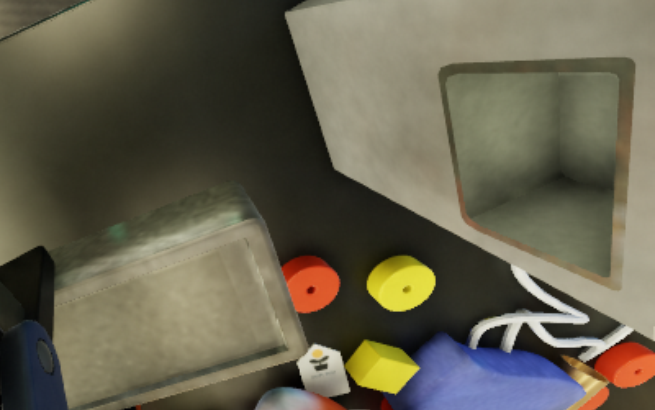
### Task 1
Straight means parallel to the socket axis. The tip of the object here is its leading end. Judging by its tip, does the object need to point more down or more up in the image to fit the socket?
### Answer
up

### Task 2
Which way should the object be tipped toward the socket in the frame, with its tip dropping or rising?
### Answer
rising

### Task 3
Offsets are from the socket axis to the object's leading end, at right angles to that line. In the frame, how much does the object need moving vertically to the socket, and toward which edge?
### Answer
4.8 mm, toward the bottom edge

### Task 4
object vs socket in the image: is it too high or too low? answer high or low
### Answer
high

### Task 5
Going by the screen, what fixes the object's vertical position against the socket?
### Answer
Bring it lower

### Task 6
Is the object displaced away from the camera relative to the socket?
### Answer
Yes

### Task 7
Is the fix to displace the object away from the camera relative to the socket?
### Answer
No

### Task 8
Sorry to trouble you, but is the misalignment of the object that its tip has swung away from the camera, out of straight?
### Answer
No
